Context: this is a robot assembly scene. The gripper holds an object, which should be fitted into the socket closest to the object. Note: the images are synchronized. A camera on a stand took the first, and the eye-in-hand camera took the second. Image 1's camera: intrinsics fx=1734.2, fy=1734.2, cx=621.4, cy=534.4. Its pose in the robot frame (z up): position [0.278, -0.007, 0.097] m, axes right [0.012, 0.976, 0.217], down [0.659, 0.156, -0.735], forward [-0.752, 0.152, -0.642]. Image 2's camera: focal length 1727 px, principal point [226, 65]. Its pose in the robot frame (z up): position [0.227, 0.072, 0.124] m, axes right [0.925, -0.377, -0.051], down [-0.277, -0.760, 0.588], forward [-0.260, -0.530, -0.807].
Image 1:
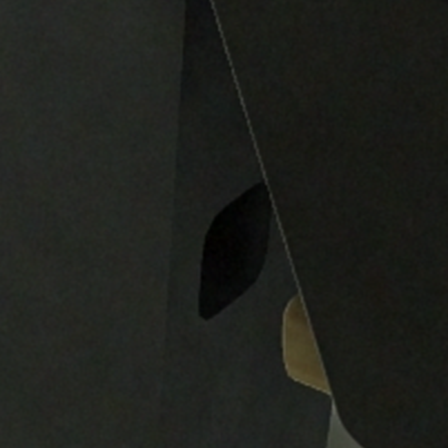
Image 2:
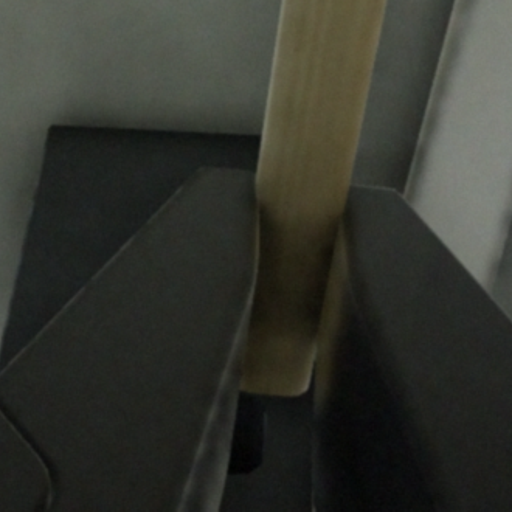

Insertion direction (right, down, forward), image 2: [-0.02, 0.81, 0.59]
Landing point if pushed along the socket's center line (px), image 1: [200, 275]
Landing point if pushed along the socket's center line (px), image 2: [266, 436]
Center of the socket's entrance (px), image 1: [236, 250]
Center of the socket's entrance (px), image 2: [212, 431]
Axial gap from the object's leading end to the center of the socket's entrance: 7.2 mm
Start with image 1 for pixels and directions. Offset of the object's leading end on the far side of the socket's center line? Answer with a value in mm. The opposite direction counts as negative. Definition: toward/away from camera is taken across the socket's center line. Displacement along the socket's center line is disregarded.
-3.2
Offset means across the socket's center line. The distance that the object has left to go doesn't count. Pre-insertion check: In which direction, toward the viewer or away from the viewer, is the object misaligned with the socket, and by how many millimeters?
Toward the viewer, 3.2 mm
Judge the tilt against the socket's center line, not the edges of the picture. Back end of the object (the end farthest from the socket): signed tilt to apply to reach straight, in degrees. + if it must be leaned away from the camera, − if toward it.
7°
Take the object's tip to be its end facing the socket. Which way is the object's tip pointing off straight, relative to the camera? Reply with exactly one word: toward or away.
away
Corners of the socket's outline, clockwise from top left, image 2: [164, 389], [268, 395], [264, 476], [154, 470]
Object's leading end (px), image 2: [269, 367]
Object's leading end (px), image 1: [305, 321]
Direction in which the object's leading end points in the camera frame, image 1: [-0.89, -0.36, 0.29]
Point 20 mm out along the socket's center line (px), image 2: [217, 230]
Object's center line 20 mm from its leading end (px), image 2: [302, 177]
